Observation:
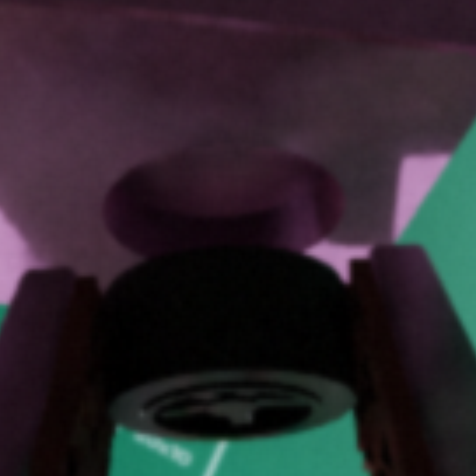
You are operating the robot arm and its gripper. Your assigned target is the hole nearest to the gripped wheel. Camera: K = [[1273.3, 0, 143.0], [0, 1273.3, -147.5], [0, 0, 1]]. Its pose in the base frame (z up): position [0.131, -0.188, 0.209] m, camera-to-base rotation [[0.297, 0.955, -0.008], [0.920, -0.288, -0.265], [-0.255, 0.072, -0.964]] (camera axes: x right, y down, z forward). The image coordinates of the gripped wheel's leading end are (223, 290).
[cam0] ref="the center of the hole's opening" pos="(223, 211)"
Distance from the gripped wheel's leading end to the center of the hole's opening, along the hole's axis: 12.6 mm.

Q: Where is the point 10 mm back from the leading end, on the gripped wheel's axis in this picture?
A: (231, 397)

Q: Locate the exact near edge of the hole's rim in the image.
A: (219, 144)

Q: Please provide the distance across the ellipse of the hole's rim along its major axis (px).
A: 242

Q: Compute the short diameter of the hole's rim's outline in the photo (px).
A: 125

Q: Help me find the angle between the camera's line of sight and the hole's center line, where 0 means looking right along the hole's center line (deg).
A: 60

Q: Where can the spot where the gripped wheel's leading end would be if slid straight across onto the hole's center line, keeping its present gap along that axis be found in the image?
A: (230, 322)

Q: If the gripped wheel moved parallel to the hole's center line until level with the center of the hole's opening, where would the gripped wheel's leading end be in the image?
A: (216, 177)

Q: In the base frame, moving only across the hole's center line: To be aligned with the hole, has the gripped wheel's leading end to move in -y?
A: yes

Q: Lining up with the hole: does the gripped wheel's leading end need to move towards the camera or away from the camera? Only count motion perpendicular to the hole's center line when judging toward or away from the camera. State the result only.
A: away

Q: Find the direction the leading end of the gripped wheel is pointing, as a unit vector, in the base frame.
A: [-0.76, 0.03, -0.65]

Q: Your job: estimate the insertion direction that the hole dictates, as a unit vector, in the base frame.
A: [-0.68, 0.00, -0.74]

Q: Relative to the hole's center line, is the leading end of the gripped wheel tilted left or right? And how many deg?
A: 0°

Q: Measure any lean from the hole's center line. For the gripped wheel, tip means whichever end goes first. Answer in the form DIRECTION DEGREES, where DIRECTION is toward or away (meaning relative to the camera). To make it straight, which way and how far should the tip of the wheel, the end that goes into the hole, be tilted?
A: away 7

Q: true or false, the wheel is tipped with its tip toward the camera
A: true
